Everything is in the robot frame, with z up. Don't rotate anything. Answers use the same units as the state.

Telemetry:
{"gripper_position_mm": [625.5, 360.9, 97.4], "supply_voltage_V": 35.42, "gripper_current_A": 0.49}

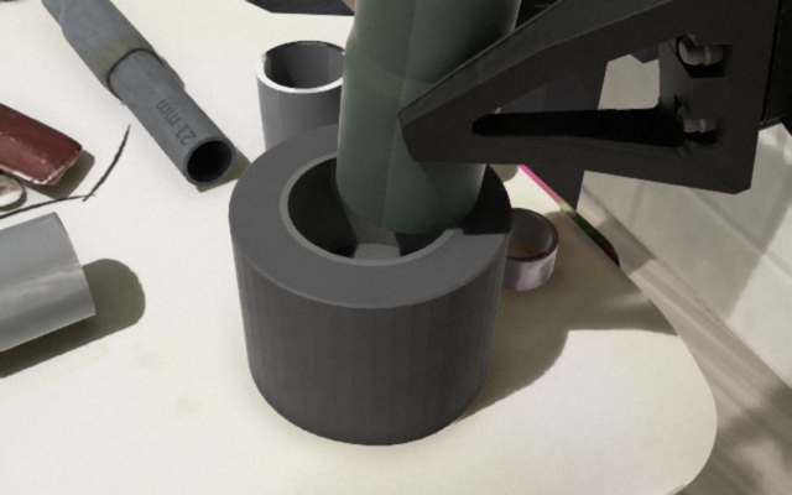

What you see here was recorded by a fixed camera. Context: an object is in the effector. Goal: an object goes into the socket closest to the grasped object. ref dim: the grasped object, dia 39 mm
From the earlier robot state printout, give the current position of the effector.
[625.5, 360.9, 97.4]
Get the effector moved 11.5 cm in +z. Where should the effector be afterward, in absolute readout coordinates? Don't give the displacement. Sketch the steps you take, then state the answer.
Now at [625.5, 360.9, 97.4]
Move by [0.0, 0.0, 115.0]
x: 625.5 + 0.0 = 625.5
y: 360.9 + 0.0 = 360.9
z: 97.4 + 115.0 = 212.4
Answer: [625.5, 360.9, 212.4]
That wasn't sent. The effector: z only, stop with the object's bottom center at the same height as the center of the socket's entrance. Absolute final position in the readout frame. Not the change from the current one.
[625.5, 360.9, 94.7]
